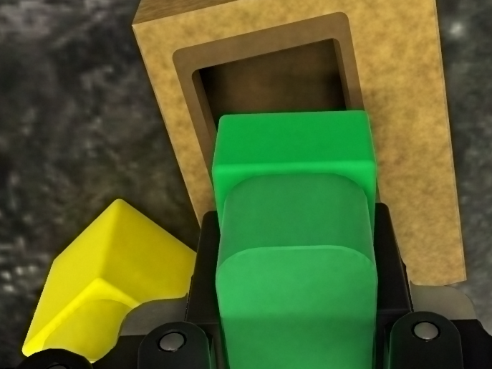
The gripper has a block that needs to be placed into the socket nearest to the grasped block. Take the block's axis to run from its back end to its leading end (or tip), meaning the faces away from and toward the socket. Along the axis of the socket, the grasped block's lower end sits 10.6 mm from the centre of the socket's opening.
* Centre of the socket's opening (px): (294, 177)
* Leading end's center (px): (298, 223)
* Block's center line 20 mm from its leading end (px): (299, 286)
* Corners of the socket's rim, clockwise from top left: (189, 71), (338, 36), (381, 265), (257, 293)
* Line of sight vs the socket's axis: 31°
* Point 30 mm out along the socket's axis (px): (308, 249)
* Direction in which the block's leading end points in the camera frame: [-0.01, -0.59, 0.81]
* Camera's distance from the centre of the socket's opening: 16.7 cm
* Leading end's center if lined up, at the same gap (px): (298, 199)
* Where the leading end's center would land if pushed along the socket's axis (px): (294, 199)
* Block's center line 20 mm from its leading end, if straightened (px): (308, 276)

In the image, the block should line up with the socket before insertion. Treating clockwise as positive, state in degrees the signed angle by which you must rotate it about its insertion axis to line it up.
-9°

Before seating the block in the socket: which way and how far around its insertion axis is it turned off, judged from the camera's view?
clockwise 9°

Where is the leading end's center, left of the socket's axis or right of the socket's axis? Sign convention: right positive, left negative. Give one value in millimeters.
-1

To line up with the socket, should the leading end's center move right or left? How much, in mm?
1 mm right

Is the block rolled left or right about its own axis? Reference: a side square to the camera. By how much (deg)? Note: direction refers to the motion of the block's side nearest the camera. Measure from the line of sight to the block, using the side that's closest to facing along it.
1° left

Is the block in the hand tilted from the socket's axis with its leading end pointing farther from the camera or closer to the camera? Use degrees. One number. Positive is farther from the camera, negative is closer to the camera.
-8

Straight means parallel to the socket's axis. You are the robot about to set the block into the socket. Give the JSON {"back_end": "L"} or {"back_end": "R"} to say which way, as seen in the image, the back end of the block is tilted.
{"back_end": "L"}

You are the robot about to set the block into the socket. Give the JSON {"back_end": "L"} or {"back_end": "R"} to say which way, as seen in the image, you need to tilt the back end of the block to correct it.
{"back_end": "R"}

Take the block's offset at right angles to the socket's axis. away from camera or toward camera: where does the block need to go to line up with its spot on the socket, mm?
toward camera, 6 mm
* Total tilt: 10°
